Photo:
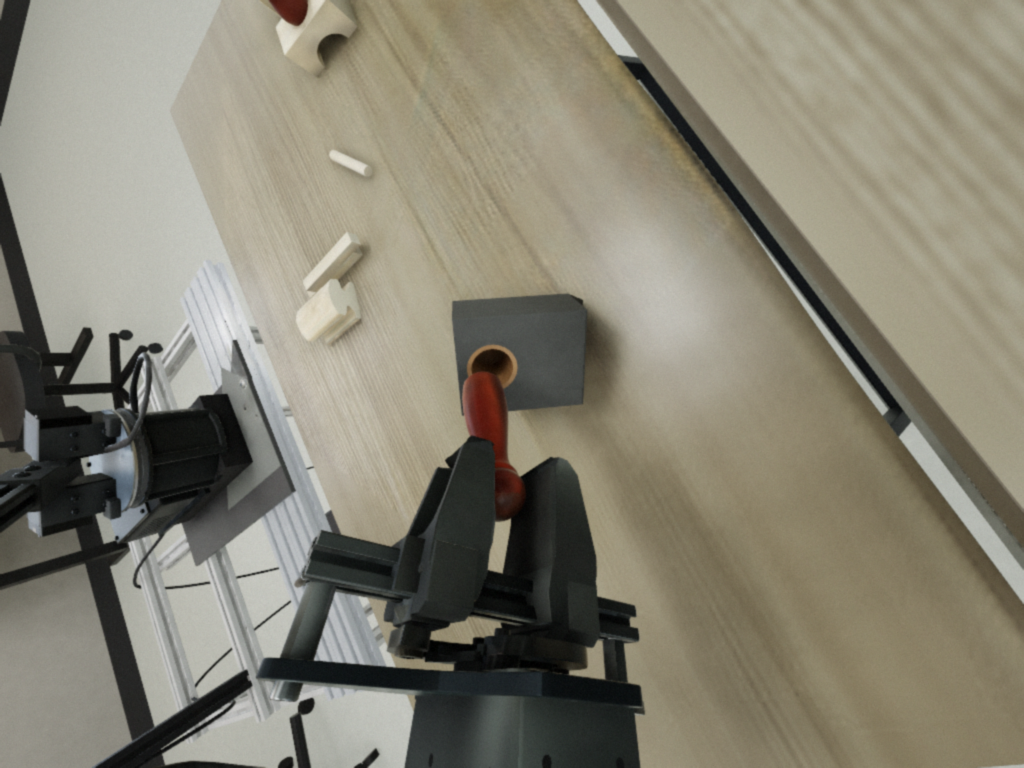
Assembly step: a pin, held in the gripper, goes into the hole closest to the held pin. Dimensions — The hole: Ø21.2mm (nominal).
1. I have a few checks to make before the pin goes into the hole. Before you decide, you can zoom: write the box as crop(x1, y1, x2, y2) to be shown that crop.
crop(360, 290, 560, 490)
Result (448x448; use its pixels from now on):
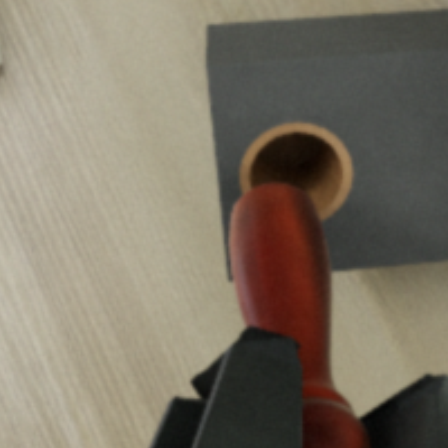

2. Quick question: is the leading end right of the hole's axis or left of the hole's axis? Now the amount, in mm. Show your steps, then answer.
Leading end at [273, 217], hole at [296, 176]
Gap along the axis ≈ 19.4 mm
Pushed straight in, it lands at [268, 181]
Its miss has a component of 28.4 px left
Scale that way ≈ 4.42 px/mm
Offset = 28.4 / 4.42 = 6.4 mm
Answer: 6.4 mm left

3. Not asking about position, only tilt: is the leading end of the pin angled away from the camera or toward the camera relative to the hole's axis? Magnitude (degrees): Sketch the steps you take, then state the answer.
If it were straight, the pin would be seen about 25° from end-on
It's seen about 34° from end-on
Its rear end leans 34 - 25 = 9° away from the camera, so its leading end points toward the camera
Answer: 9 degrees toward

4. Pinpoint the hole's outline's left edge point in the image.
[250, 184]

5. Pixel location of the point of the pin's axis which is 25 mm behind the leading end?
[285, 293]

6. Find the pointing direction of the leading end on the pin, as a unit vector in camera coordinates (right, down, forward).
[-0.14, -0.55, 0.82]

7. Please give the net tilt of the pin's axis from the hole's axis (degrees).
9

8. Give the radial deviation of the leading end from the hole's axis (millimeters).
6.4
